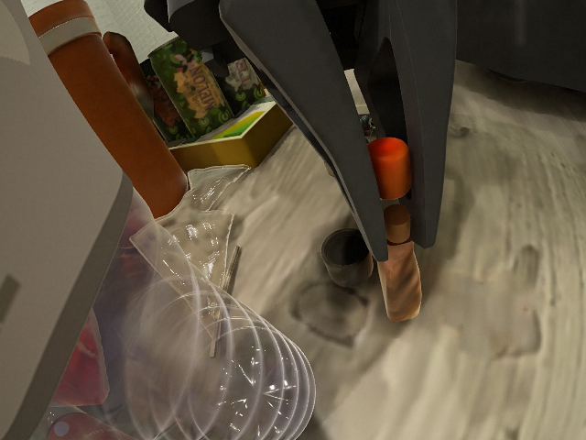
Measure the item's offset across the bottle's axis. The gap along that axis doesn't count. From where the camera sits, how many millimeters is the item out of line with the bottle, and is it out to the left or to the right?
1.5 mm, to the left
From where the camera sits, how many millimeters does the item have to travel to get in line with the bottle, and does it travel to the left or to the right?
1.5 mm, to the right
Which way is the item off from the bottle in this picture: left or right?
left
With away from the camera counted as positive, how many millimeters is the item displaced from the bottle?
-0.7 mm
